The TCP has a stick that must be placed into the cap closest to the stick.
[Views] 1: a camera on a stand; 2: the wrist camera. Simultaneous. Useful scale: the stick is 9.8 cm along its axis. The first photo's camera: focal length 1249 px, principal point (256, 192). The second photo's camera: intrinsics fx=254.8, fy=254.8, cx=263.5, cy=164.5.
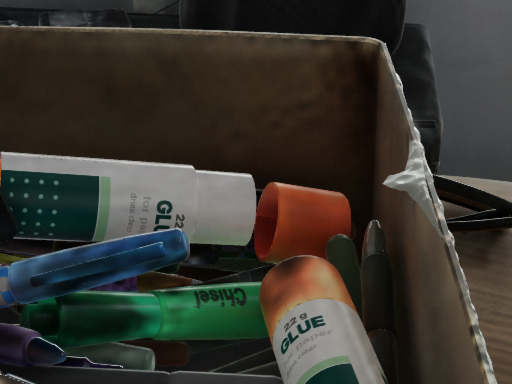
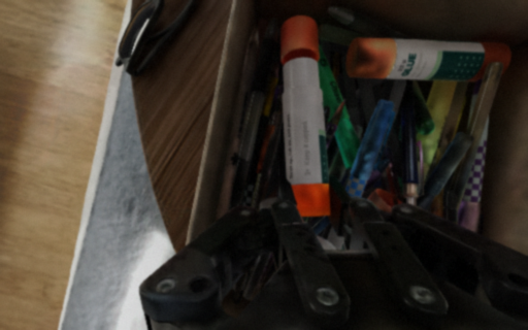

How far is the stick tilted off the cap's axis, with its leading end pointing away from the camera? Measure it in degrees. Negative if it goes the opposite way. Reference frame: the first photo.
0

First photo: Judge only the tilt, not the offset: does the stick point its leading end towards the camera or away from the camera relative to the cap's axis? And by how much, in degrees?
0°

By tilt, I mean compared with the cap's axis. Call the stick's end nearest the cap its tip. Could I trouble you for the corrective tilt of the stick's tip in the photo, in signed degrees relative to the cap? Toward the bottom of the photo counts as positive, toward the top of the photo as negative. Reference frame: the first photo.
+4°

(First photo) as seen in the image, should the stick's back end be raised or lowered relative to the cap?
it should be raised.

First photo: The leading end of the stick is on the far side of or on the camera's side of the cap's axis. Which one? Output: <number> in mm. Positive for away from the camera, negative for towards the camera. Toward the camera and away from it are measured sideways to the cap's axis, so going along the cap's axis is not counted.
-0.8

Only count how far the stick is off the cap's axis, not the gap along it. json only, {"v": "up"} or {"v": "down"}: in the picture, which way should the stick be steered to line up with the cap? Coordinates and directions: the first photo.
{"v": "down"}
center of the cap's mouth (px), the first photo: (266, 221)
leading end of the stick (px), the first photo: (246, 209)
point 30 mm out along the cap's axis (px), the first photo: (177, 209)
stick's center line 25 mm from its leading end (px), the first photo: (170, 205)
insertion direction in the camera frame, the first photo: [0.95, 0.14, 0.28]
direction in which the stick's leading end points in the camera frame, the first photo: [0.96, 0.06, 0.28]
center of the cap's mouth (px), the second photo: (299, 59)
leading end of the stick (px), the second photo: (300, 67)
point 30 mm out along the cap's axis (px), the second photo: (301, 99)
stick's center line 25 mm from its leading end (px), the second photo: (302, 102)
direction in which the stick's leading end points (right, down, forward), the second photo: [-0.04, -0.99, 0.14]
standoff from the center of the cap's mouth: 7.5 mm
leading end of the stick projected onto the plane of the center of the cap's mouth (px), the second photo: (299, 57)
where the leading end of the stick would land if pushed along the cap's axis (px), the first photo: (268, 212)
